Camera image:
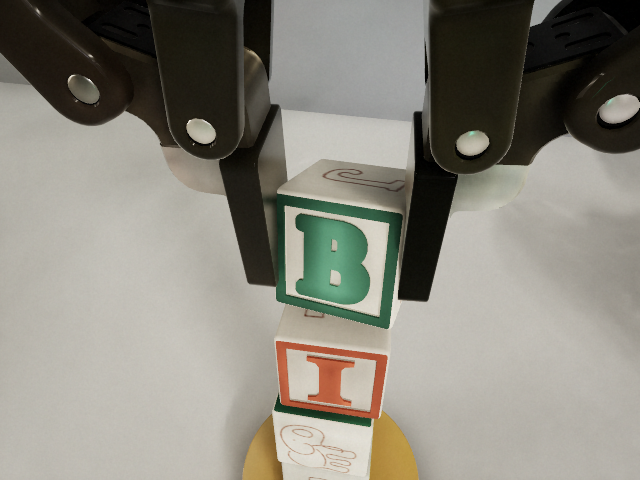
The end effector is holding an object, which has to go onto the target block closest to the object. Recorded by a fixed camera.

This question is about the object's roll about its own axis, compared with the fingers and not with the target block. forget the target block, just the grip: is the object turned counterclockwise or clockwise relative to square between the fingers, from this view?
clockwise

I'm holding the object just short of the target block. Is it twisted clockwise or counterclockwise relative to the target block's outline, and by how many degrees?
Clockwise, 12.1 degrees.

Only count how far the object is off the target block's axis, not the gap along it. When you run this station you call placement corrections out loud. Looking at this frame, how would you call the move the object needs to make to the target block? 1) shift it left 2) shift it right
1

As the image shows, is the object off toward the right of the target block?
Yes

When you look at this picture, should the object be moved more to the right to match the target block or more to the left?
left

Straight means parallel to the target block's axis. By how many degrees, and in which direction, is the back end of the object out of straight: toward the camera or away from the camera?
9.8°, away from the camera
